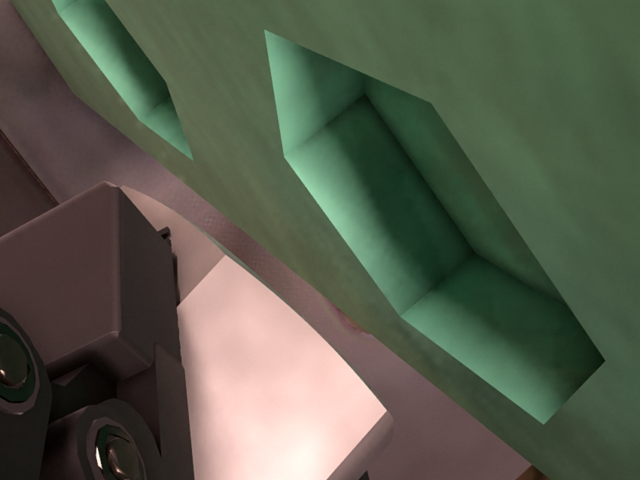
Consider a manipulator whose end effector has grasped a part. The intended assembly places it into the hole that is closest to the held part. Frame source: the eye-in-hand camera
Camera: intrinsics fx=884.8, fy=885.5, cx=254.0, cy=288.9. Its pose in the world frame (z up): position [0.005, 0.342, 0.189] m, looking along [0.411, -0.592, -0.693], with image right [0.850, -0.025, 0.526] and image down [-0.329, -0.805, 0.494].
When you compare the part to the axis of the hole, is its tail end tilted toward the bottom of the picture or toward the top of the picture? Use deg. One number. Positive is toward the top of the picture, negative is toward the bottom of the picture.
-8
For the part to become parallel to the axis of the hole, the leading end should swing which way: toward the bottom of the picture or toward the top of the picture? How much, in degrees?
Down, 8°
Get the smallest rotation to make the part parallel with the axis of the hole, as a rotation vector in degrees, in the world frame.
[2, -5, -7]
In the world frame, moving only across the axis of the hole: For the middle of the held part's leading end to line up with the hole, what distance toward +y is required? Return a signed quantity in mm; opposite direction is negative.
7.1
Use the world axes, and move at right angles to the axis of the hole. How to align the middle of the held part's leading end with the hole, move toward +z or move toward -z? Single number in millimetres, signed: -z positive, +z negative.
-11.0
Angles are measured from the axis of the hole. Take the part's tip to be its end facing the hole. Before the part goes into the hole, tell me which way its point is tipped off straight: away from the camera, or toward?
Toward
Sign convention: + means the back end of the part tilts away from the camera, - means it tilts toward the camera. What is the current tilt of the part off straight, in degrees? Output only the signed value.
+2
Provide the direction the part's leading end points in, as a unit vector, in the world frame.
[0.86, 0.50, -0.09]
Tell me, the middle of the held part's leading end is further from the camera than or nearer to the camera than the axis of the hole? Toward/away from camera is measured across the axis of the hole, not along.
Further
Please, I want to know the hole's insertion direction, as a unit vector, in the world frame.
[0.92, 0.40, 0.00]
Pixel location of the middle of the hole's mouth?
(411, 237)
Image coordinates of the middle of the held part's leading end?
(268, 312)
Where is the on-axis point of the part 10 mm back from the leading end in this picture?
(200, 386)
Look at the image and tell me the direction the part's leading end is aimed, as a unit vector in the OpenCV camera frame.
[0.67, -0.73, 0.12]
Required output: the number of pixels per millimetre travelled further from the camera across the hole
3.6
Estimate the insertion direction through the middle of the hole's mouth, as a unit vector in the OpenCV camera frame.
[0.77, -0.62, 0.14]
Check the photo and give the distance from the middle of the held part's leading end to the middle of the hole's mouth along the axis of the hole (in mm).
12.2 mm
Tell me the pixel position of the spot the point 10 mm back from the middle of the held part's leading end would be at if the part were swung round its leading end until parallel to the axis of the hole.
(190, 375)
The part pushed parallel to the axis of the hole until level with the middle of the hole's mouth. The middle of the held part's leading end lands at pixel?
(359, 238)
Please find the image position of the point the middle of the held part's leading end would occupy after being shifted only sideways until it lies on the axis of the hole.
(305, 324)
